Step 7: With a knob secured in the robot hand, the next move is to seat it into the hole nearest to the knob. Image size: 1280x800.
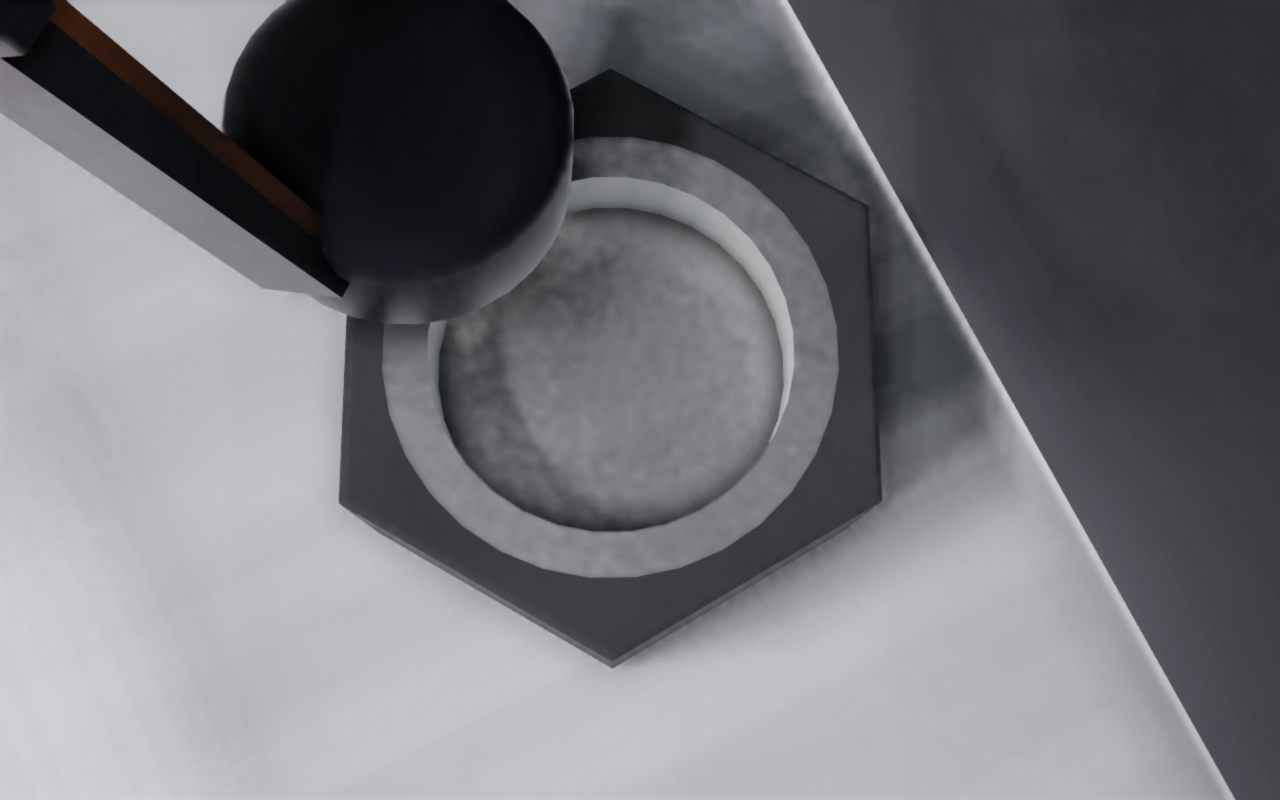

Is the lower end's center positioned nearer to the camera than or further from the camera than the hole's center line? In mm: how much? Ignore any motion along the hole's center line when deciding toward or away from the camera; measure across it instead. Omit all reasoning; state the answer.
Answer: Further, 29 mm
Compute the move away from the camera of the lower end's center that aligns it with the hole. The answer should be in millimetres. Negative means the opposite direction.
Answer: -29
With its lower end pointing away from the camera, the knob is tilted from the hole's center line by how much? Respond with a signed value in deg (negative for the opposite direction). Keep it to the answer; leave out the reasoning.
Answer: -4
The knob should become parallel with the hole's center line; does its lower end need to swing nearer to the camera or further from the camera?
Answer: Further
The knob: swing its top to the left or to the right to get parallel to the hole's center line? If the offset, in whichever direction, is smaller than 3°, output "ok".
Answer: Left
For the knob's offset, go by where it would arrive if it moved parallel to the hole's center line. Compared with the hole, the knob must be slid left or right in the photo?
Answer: Right
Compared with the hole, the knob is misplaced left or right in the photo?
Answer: Left
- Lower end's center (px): (409, 177)
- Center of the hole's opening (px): (611, 349)
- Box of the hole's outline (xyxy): [427, 177, 793, 531]
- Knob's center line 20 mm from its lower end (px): (395, 102)
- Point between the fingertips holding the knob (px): (387, 121)
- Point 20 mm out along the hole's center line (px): (610, 306)
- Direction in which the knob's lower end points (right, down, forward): [-0.08, 0.30, 0.95]
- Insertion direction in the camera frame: [-0.02, 0.22, 0.98]
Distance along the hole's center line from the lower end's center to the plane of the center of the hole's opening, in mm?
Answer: Can't tell exactly from nearly end-on: probably 0 to 11 mm. A side view would help.
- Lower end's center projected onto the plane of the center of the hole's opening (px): (414, 189)
